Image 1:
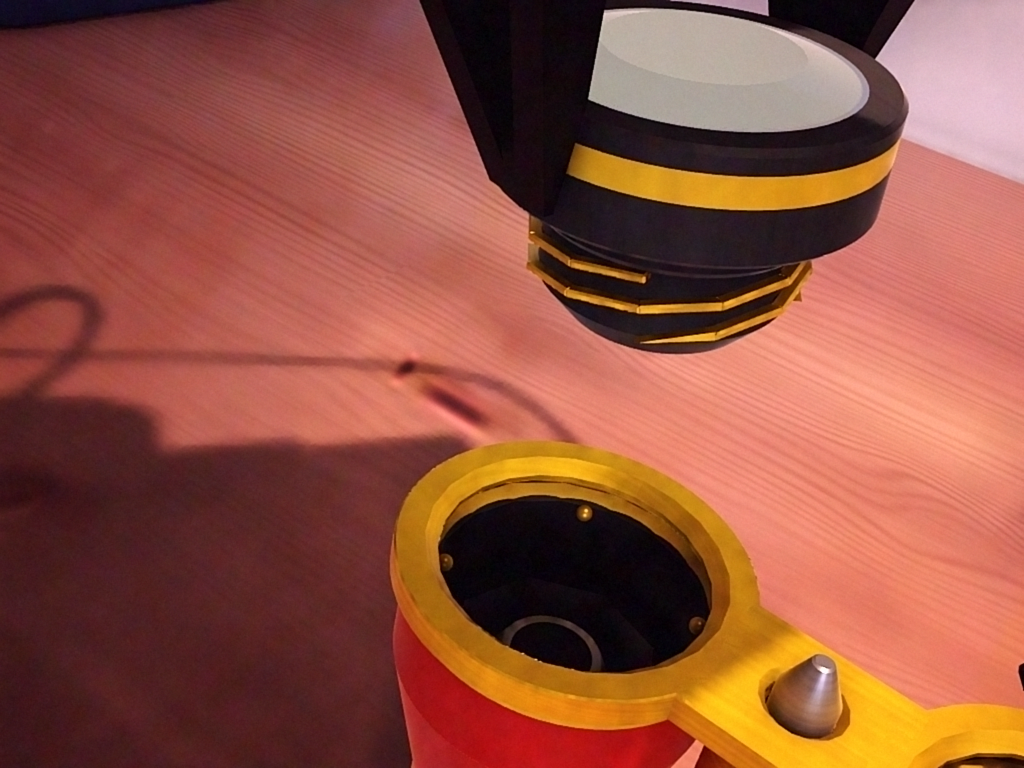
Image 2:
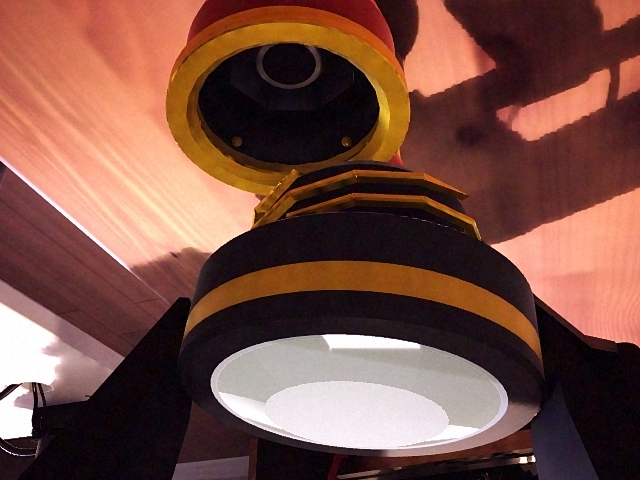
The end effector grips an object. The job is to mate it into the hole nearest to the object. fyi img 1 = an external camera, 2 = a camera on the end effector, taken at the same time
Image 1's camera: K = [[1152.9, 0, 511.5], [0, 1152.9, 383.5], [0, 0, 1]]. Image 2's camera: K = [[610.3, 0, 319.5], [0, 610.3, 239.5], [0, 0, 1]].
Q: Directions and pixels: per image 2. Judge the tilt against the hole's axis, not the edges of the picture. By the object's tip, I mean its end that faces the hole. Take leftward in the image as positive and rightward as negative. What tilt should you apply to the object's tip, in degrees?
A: 6°
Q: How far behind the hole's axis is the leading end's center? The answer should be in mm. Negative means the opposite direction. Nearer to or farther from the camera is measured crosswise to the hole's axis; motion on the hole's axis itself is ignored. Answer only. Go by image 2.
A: -11.5
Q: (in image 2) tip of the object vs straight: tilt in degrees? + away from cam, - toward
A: +2°
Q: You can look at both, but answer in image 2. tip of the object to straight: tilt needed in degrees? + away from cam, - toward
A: -2°
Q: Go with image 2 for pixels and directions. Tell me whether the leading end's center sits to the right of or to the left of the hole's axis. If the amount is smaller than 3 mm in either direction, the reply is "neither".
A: right
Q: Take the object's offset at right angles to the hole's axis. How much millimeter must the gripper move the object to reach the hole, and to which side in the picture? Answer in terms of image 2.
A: 15.0 mm to the left
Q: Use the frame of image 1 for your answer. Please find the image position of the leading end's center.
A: [656, 301]
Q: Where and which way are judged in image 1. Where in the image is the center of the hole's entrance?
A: [579, 554]
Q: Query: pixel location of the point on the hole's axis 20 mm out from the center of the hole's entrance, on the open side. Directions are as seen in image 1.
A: [610, 445]
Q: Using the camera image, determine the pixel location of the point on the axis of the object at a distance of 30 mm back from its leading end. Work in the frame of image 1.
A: [692, 101]
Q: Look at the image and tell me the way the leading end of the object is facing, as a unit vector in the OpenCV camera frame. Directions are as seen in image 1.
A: [-0.08, 0.81, 0.58]
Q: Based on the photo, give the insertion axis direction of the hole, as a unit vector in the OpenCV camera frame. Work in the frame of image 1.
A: [-0.18, 0.82, 0.55]
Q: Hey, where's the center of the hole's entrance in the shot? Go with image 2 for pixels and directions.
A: [288, 124]
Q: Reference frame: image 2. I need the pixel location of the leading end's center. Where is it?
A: [366, 212]
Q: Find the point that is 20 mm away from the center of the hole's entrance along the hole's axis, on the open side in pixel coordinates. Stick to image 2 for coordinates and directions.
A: [287, 195]
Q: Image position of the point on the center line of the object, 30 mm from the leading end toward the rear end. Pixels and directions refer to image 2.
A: [357, 370]
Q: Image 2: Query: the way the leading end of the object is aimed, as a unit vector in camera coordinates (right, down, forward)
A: [0.09, -0.81, 0.58]
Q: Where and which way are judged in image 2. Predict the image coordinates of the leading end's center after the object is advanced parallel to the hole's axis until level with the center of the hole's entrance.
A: [357, 83]
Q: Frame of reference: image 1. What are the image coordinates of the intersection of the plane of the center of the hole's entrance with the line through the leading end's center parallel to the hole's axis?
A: [604, 480]
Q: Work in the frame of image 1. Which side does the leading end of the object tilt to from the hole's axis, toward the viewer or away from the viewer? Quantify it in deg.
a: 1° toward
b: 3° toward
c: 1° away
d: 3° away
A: d
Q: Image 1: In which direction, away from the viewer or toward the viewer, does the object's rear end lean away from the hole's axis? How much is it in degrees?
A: toward, 3°
